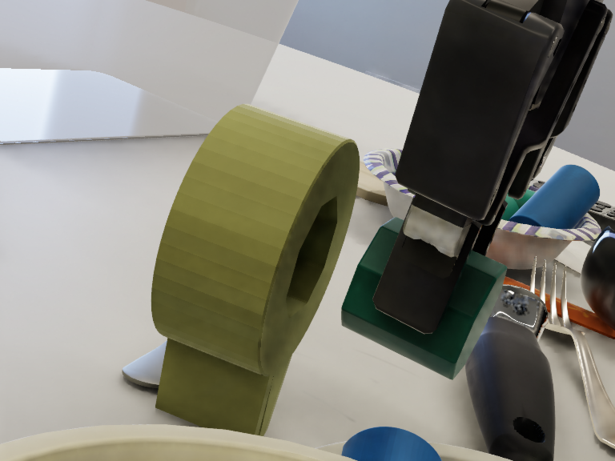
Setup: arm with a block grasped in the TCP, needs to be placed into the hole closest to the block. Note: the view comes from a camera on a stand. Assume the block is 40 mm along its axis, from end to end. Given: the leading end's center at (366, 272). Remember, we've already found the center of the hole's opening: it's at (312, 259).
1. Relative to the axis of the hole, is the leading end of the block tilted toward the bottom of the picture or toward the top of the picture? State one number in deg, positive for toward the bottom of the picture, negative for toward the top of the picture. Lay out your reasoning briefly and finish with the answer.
Leading end at (366, 272)
30 mm back along its center line: (450, 311)
If it were straight, that would be at (454, 304)
The difference has a component of 8.3 px toward the bottom of the picture
At about 3.15 px/mm, that's 8.3 / 3.15 = 2.6 mm
Its tail end leans asin(2.6 / 30) = 5° that way, so its leading end points toward the top of the picture
Answer: -5
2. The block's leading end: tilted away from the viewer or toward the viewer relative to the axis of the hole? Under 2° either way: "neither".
neither
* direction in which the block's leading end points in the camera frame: [-0.88, -0.41, 0.24]
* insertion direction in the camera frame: [-0.92, -0.33, 0.23]
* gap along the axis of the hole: 18.3 mm
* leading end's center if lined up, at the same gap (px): (364, 278)
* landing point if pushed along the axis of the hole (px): (314, 252)
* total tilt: 5°
